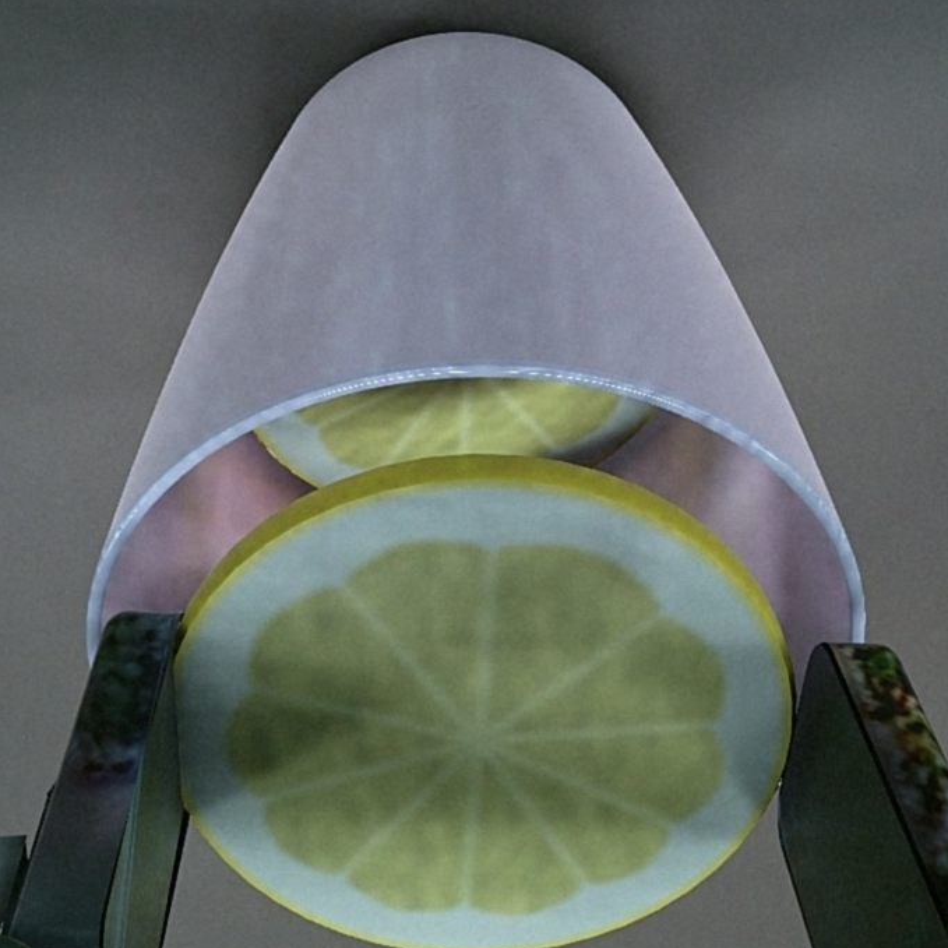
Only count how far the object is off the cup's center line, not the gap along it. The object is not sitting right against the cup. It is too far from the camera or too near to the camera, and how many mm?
Too near to the camera, by 1.4 mm.

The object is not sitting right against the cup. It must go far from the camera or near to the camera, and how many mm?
Far from the camera, by 1.4 mm.

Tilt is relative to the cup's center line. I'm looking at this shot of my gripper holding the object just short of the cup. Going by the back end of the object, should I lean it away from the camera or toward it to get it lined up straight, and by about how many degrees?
Away from the camera, 9°

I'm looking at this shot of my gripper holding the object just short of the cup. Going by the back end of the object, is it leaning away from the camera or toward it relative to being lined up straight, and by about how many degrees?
Toward the camera, 9°

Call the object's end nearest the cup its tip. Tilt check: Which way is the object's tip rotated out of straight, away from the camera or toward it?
The tip is rotated 9° away from the camera.
